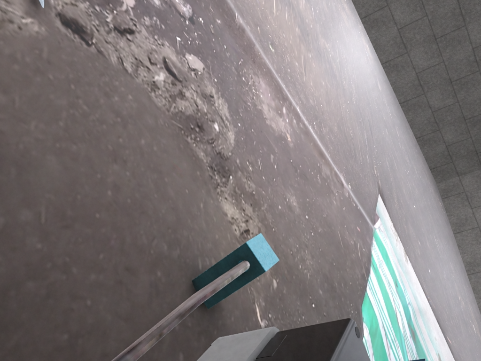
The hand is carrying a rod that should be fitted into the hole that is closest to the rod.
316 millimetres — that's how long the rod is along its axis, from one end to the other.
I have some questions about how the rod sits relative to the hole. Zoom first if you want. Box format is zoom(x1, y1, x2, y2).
zoom(190, 210, 290, 310)
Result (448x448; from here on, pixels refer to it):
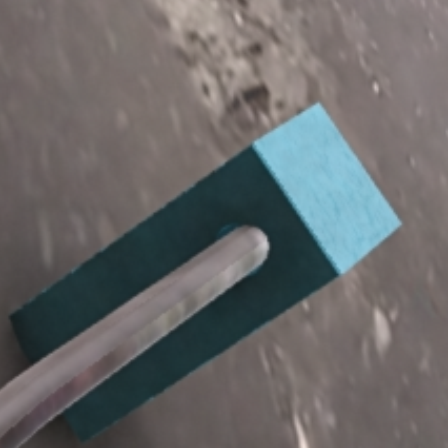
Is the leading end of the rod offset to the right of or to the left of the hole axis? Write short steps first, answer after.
Leading end at [254, 242], hole at [239, 250]
Gap along the axis ≈ 7.0 mm
Pushed straight in, it lands at [269, 231]
Its miss has a component of 30.3 px to the right
Scale that way ≈ 5.08 px/mm
Offset = 30.3 / 5.08 = 6.0 mm
Answer: Right
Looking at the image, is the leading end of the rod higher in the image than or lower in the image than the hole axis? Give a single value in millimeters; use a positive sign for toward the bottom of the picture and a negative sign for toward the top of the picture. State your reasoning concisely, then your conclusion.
Leading end at [254, 242], hole at [239, 250]
Gap along the axis ≈ 7.0 mm
Pushed straight in, it lands at [269, 231]
Its miss has a component of 23.2 px toward the top of the picture
Scale that way ≈ 5.3 px/mm
Offset = 23.2 / 5.3 = 4.4 mm
Answer: -4.4
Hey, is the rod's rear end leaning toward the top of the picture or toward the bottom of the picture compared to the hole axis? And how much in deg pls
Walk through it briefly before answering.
Leading end at [254, 242]
50 mm back along its center line: [125, 339]
If it were straight, that would be at [125, 335]
The difference has a component of 3.7 px toward the bottom of the picture
At about 6.18 px/mm, that's 3.7 / 6.18 = 0.6 mm
Its rear end leans asin(0.6 / 50) = 1° that way, so its leading end points toward the top of the picture
Answer: 1 degree down
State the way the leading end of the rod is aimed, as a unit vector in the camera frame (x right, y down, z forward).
[0.41, -0.13, 0.90]
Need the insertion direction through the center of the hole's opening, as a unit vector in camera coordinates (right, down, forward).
[0.41, -0.12, 0.90]
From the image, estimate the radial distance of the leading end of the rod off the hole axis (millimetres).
7.4
